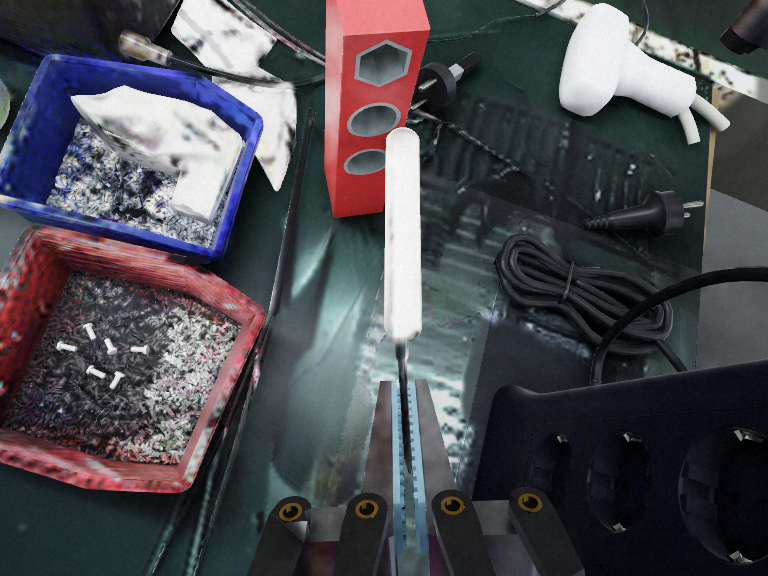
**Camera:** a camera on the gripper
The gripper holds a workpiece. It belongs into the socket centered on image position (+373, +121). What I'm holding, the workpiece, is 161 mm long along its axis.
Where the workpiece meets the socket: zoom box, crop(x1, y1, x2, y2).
crop(290, 60, 480, 250)
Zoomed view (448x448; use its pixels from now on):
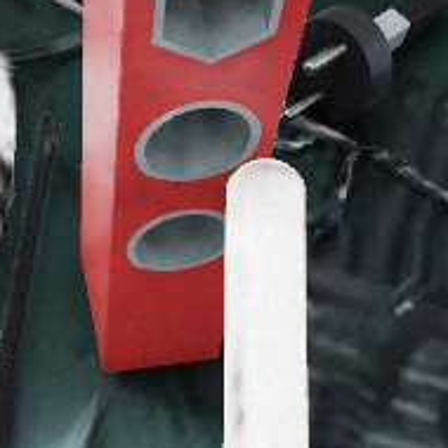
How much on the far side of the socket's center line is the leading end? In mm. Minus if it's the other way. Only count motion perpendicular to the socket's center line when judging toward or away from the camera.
13.0
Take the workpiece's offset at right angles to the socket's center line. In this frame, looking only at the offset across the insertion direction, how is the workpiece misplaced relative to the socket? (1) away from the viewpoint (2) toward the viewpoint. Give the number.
1
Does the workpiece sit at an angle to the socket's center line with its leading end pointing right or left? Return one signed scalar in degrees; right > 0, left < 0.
11
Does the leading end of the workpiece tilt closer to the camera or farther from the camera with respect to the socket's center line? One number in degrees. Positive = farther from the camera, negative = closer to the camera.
6
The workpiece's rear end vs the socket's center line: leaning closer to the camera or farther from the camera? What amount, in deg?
6° closer
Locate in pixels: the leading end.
x=264, y=177
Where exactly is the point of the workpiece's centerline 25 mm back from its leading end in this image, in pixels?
x=265, y=277
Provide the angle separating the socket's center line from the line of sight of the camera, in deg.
55
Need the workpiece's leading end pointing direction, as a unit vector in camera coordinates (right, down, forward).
[0.00, -0.94, 0.34]
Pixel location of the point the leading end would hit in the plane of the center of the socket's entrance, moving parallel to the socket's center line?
x=261, y=164
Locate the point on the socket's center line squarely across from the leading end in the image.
x=200, y=158
